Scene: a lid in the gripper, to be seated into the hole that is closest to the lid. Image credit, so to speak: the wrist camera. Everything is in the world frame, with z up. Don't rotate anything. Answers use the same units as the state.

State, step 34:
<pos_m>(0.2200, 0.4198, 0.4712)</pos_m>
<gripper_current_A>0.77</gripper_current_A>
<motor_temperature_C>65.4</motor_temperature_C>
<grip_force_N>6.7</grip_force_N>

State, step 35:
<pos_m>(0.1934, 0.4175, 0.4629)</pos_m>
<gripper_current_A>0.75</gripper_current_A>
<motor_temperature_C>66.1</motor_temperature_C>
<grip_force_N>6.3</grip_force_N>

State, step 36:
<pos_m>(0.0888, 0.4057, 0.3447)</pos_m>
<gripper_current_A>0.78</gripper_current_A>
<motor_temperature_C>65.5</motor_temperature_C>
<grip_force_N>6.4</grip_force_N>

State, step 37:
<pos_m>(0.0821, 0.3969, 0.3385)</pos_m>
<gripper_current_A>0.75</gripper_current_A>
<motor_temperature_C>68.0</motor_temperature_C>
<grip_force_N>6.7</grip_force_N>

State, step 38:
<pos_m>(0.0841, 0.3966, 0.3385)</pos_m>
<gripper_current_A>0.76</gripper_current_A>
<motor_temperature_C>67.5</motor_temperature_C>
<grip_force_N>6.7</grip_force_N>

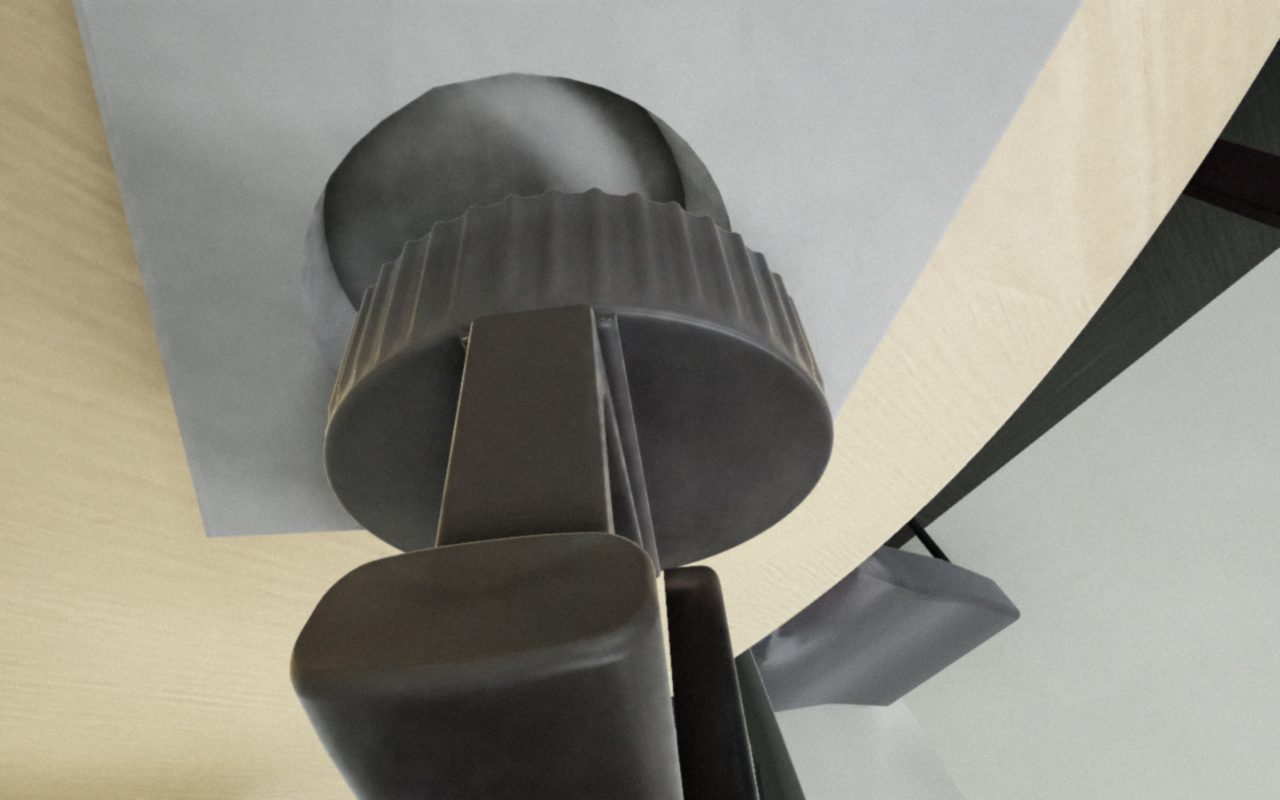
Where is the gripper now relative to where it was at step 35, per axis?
(-0.1093, -0.0209, -0.1244)
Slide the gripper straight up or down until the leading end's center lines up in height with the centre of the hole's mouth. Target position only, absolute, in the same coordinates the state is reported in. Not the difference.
(0.0841, 0.3966, 0.3252)
